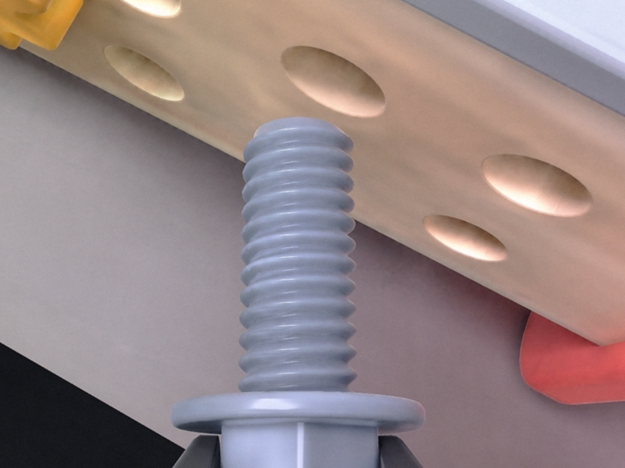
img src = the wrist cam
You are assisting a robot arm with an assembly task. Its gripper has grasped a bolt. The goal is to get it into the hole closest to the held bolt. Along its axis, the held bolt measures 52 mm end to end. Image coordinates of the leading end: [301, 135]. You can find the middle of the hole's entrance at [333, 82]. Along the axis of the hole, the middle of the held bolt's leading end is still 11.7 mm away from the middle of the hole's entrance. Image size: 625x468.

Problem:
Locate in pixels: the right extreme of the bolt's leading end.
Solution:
[350, 140]

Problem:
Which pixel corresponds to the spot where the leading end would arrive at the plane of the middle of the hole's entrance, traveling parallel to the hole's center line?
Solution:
[336, 70]

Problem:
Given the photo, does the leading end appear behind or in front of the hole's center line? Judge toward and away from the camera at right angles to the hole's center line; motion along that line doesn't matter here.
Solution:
In front

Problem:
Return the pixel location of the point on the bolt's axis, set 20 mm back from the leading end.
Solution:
[301, 269]

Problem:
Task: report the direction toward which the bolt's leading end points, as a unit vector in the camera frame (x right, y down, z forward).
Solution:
[0.00, -0.96, 0.28]

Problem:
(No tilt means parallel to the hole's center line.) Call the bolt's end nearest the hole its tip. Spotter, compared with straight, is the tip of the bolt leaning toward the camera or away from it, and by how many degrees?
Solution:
Away from the camera, 6°

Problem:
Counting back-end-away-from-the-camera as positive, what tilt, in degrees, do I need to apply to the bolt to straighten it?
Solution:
6 degrees

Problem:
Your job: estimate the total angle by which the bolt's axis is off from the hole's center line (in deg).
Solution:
26 degrees
